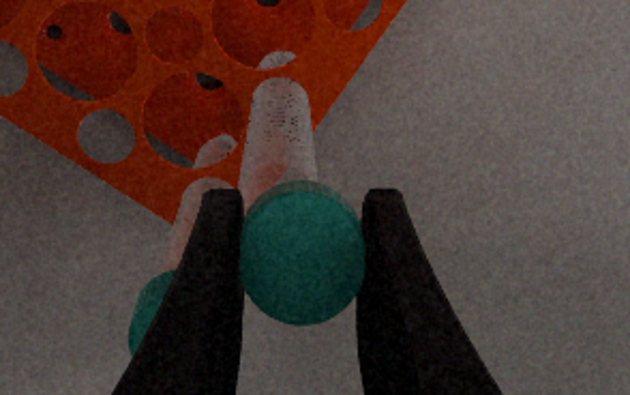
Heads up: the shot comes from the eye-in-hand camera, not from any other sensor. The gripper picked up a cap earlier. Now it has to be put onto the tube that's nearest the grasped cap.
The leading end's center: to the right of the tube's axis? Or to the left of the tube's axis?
right

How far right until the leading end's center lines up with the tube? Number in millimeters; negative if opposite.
-4

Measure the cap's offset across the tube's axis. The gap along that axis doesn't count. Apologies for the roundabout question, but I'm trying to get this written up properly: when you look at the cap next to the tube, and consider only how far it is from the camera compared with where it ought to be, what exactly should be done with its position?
Move it farther from the camera

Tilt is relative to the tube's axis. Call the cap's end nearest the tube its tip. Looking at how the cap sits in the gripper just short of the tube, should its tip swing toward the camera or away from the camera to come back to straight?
Its tip should swing 16.7° toward the camera.

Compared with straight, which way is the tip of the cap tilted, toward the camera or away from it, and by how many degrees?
Away from the camera, 16.7°

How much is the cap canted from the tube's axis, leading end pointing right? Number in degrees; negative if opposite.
0.3
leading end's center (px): (300, 244)
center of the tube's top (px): (277, 199)
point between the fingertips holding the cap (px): (300, 220)
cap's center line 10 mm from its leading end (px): (301, 257)
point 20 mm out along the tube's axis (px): (275, 249)
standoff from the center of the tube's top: 25 mm
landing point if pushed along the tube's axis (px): (299, 183)
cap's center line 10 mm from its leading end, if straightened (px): (301, 276)
